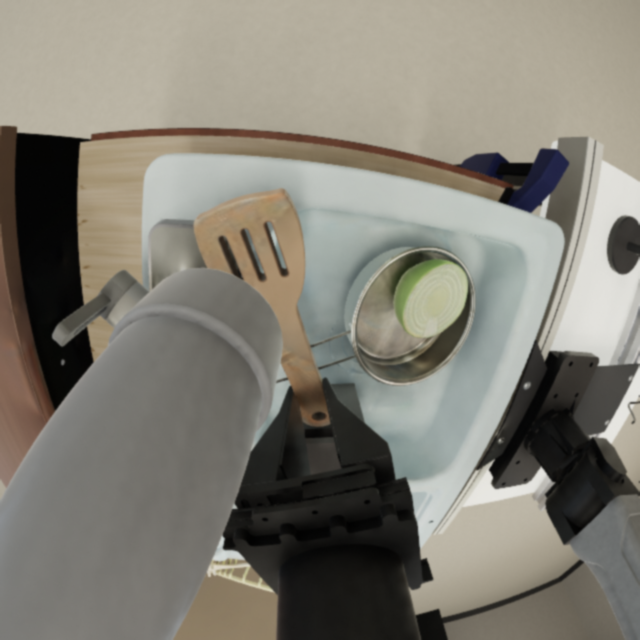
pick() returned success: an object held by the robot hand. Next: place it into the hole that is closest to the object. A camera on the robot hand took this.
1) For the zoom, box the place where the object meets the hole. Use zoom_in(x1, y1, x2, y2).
zoom_in(220, 290, 430, 500)
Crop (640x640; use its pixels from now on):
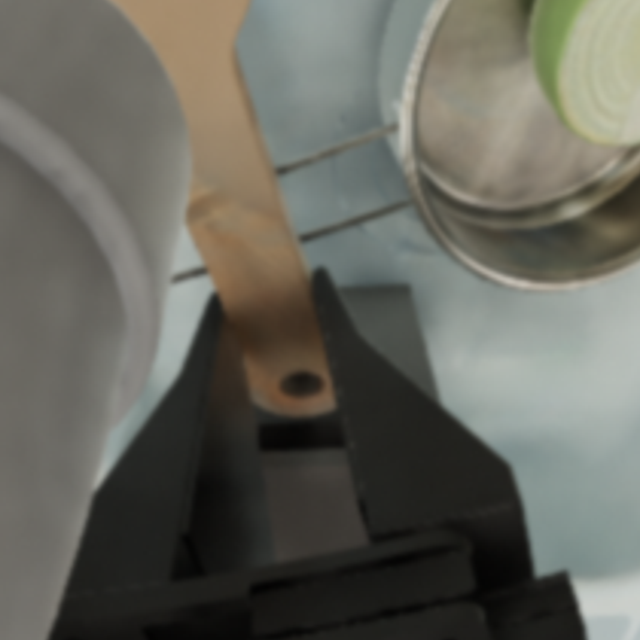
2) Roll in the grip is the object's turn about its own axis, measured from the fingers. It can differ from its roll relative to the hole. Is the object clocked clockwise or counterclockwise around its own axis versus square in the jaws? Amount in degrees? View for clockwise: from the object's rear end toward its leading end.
Clockwise, 2.9°
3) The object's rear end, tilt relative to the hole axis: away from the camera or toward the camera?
Toward
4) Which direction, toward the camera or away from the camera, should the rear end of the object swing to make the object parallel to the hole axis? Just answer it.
Away
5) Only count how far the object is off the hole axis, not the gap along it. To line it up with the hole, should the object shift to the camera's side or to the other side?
the camera's side
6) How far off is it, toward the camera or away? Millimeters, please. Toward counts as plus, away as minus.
-5 mm
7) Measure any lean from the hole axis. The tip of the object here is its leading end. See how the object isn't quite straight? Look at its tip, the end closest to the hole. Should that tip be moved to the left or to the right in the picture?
Left
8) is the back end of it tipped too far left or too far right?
left
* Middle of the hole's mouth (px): (319, 435)
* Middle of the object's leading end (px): (314, 402)
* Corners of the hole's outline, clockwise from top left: (257, 424), (377, 419), (382, 446), (258, 451)
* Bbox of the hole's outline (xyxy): [257, 419, 382, 451]
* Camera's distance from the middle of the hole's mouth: 23.2 cm
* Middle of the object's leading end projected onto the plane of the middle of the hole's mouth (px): (314, 421)
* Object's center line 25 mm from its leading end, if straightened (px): (315, 315)
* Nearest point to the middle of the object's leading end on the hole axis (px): (319, 416)
